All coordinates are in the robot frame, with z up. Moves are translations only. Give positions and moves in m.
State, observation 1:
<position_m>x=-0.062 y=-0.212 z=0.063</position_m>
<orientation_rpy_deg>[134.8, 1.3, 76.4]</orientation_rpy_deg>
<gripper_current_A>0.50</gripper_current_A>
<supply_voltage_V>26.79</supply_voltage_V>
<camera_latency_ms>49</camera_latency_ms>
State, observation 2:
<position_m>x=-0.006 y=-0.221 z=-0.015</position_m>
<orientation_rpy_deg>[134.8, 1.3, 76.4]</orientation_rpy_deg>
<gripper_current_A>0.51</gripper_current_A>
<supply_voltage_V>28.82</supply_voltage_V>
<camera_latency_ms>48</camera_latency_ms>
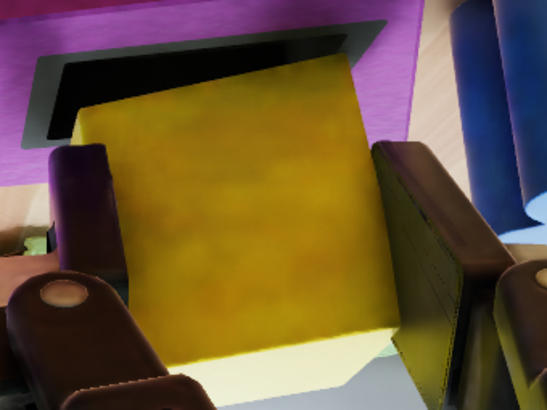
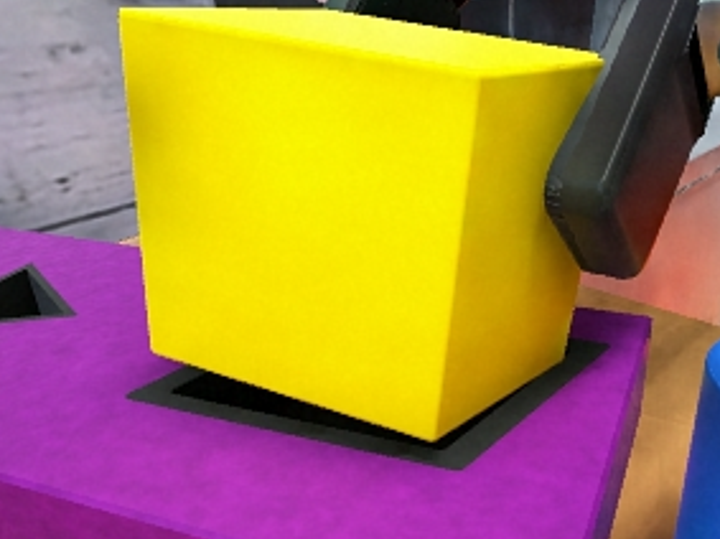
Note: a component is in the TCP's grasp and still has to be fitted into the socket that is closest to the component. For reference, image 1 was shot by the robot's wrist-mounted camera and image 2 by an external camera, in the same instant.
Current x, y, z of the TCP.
x=-0.006 y=-0.221 z=-0.015
